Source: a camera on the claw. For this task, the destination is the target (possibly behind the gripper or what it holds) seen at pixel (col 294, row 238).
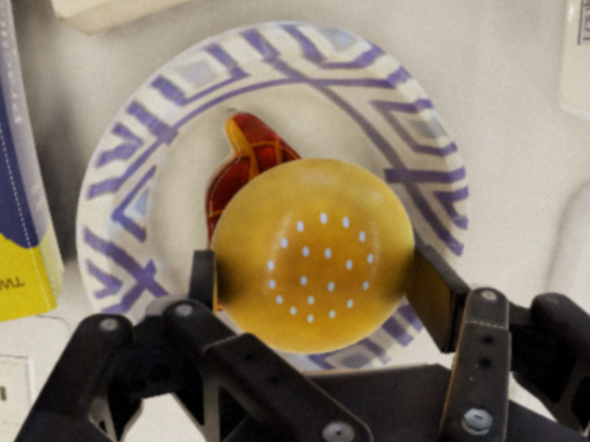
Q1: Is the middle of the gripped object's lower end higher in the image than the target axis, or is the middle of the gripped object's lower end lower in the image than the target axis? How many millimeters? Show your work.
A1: Leading end at (314,260), target at (294,238)
Gap along the axis ≈ 8.7 mm
Pushed straight in, it lands at (306,251)
Its miss has a component of 13.7 px down in the image
Scale that way ≈ 2.61 px/mm
Offset = 13.7 / 2.61 = 5.2 mm
Final answer: lower, 5.2 mm

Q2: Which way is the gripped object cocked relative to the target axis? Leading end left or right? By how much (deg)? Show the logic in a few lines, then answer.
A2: Leading end at (314,260)
10 mm back along its center line: (319,271)
If it were straight, that would be at (323,271)
The difference has a component of 3.7 px left
At about 2.89 px/mm, that's 3.7 / 2.89 = 1.3 mm
Its rear end leans asin(1.3 / 10) = 7° that way, so its leading end points right
Final answer: right, 7°

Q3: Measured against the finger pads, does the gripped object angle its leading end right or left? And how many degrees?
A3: left, 1°

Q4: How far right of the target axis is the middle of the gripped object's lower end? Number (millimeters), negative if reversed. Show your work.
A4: Leading end at (314,260), target at (294,238)
Gap along the axis ≈ 8.7 mm
Pushed straight in, it lands at (306,251)
Its miss has a component of 12.8 px right
Scale that way ≈ 2.67 px/mm
Offset = 12.8 / 2.67 = 4.8 mm
Final answer: 4.8

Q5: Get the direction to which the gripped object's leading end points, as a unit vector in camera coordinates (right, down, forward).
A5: [-0.07, -0.33, 0.94]

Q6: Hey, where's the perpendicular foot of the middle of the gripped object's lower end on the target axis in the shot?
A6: (301,247)
